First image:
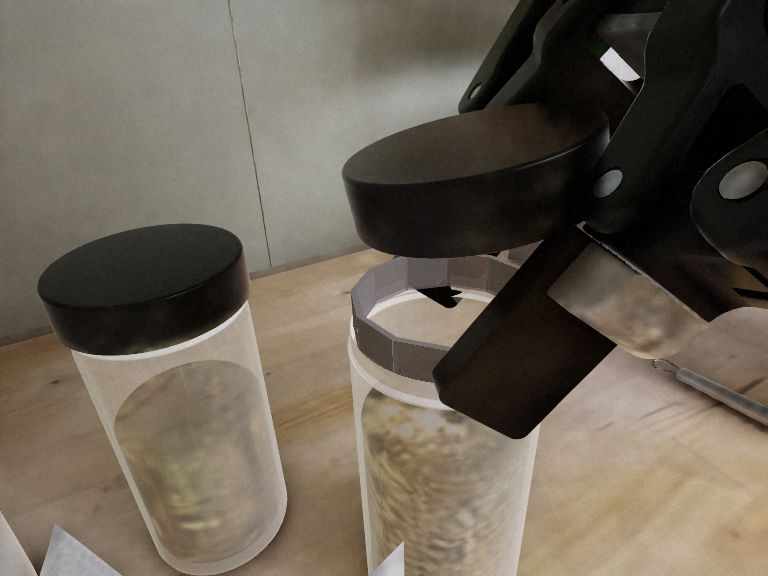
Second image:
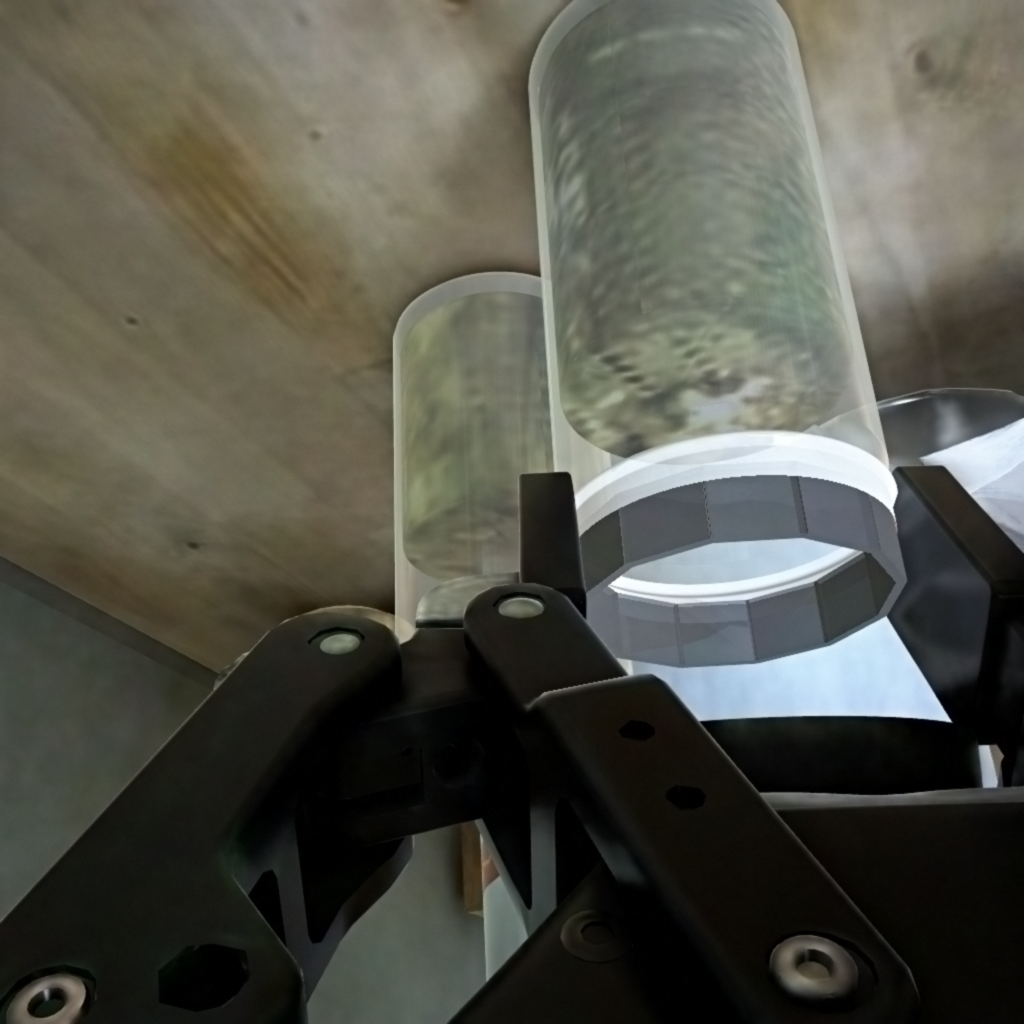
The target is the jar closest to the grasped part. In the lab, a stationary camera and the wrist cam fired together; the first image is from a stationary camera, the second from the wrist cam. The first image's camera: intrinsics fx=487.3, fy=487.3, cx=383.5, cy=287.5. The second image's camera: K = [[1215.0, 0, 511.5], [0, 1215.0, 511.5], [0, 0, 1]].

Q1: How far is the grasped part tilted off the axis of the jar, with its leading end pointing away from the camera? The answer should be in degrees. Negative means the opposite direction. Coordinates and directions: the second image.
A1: -11

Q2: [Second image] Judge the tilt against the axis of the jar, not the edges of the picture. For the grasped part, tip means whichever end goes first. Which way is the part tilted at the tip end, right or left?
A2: Right

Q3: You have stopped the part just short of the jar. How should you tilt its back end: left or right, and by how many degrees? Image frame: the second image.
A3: Right, 5°

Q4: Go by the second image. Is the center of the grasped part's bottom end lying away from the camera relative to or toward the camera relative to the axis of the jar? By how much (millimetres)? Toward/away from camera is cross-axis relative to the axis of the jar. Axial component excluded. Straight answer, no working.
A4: Toward, 5.1 mm

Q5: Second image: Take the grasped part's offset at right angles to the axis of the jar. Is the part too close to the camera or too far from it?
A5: Too close
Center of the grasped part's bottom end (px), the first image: (475, 201)
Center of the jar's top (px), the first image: (449, 290)
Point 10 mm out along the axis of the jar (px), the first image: (451, 250)
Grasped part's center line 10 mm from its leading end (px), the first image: (468, 154)
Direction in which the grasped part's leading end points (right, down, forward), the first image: [0.23, 0.85, 0.47]
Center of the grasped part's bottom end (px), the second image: (760, 743)
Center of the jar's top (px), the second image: (736, 609)
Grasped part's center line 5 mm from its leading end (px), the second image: (763, 784)
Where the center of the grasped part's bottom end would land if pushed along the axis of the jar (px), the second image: (736, 594)
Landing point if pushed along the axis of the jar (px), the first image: (470, 286)
